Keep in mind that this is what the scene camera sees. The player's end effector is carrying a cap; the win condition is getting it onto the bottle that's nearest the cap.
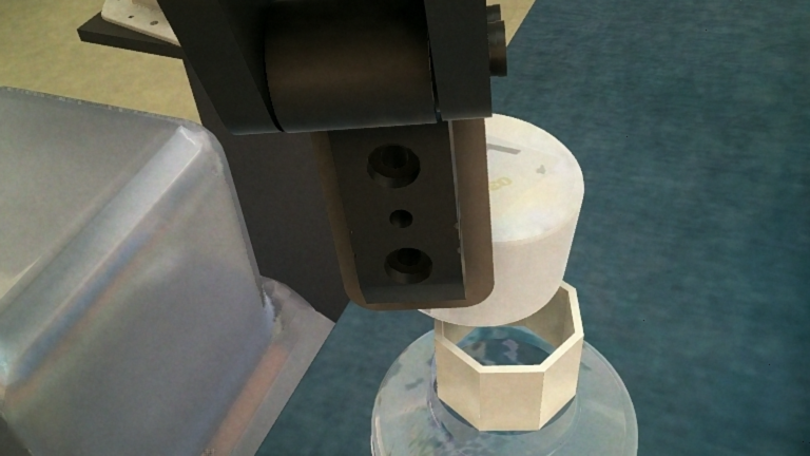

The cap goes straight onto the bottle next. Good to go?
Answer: Not yet. Tilt the cap's back end 6° to the left, pivoting on its bottom. Move the cap 6.2 mm to the right and 8.3 mm toward the viewer. Then slide it straight on.
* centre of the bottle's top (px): [506, 313]
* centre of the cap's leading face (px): [471, 259]
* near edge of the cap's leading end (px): [470, 330]
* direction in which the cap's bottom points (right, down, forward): [-0.03, 0.72, 0.69]
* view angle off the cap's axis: 45°
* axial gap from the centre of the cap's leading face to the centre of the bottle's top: 5.0 mm
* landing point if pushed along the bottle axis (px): [471, 278]
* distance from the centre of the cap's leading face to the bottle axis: 10.4 mm
